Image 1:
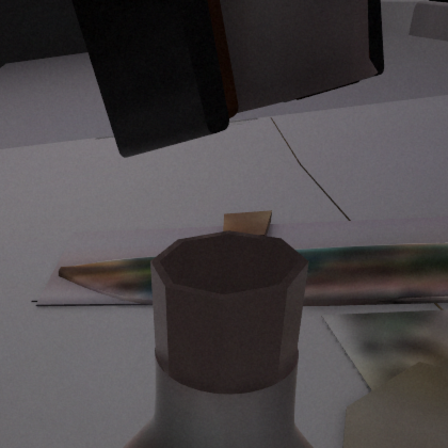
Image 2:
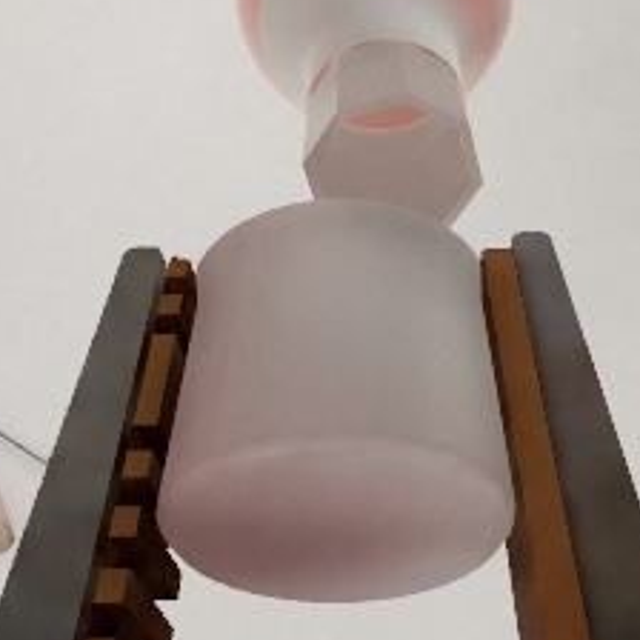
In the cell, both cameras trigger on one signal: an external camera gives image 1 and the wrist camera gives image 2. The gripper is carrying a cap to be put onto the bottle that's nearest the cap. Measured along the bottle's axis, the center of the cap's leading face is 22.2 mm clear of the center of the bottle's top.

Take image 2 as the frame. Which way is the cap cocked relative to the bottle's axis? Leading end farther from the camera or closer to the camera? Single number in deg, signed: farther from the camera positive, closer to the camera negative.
-12
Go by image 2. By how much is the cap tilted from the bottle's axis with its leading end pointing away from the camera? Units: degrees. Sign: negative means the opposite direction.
-12
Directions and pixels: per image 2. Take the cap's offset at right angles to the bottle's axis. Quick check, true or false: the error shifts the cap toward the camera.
False
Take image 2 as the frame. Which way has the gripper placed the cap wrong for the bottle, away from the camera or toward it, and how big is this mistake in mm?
Away from the camera, 1 mm.
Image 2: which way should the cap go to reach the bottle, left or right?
right
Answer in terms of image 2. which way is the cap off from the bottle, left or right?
left
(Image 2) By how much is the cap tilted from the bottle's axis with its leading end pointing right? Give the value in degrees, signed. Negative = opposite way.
1
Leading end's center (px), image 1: [253, 102]
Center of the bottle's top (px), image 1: [226, 261]
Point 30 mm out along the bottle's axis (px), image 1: [234, 49]
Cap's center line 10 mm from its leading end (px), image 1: [245, 24]
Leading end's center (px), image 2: [340, 302]
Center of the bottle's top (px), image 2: [393, 174]
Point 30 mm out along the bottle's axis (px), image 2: [413, 343]
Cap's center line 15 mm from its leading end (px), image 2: [338, 445]
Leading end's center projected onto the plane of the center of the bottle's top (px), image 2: [341, 186]
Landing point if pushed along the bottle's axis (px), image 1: [245, 243]
